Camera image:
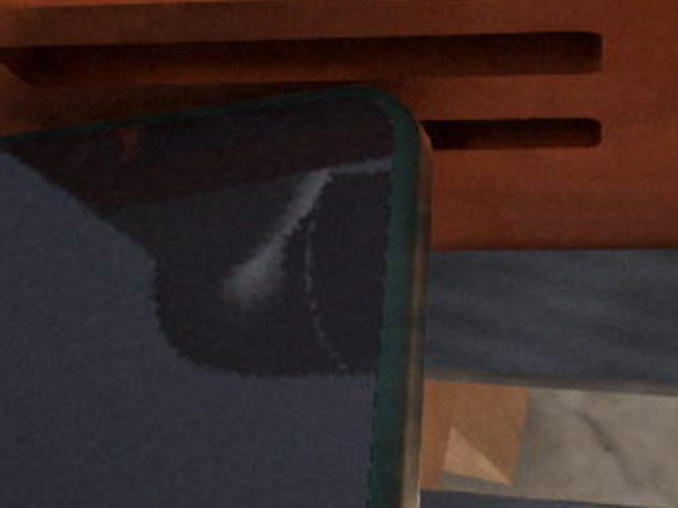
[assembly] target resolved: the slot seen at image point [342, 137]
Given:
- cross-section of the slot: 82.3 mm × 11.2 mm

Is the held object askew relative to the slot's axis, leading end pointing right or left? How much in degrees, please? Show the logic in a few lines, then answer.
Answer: Leading end at (176, 123)
30 mm back along its center line: (133, 314)
If it were straight, that would be at (137, 320)
The difference has a component of 3.3 px left
At about 7.91 px/mm, that's 3.3 / 7.91 = 0.4 mm
Its tail end leans asin(0.4 / 30) = 1° that way, so its leading end points right
Answer: right, 1 deg

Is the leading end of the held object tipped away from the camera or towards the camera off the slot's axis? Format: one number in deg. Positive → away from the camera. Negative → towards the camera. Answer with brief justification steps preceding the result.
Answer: Leading end at (176, 123)
30 mm back along its center line: (133, 314)
If it were straight, that would be at (137, 320)
The difference has a component of 5.1 px towards the camera
At about 1.72 px/mm, that's 5.1 / 1.72 = 3.0 mm
Its tail end leans asin(3.0 / 30) = 6° that way, so its leading end points away from the camera
Answer: 6

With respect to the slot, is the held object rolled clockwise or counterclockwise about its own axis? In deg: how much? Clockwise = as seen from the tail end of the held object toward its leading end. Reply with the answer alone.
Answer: counterclockwise, 9 deg
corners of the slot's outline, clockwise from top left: (77, 127), (601, 116), (600, 147), (111, 156)
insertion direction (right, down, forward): [0.02, -0.90, 0.43]
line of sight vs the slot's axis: 66 deg
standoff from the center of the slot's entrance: 1.8 mm
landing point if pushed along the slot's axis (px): (178, 112)
